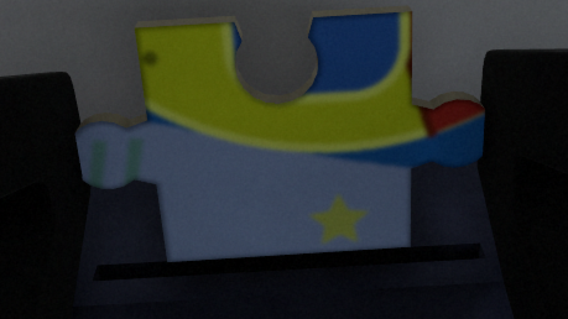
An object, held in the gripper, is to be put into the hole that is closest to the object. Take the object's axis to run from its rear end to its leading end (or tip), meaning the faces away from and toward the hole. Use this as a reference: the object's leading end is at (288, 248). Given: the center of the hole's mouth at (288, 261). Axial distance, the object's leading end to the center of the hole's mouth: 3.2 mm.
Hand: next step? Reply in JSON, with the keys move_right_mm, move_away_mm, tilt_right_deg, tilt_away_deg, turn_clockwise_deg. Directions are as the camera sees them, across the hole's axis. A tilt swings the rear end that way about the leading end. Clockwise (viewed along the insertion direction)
{"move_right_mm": -0.1, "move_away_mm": 1.8, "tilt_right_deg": 0, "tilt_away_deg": -3, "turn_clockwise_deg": 1}
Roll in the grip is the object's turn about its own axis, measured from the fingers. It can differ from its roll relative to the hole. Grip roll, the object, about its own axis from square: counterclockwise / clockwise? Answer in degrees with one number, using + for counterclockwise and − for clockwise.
1
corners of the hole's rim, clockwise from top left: (97, 265), (480, 242), (486, 258), (91, 281)
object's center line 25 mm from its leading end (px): (275, 47)
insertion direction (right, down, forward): [0.05, 0.88, 0.47]
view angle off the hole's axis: 55 degrees
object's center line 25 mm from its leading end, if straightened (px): (274, 52)
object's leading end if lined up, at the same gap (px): (287, 240)
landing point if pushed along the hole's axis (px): (290, 270)
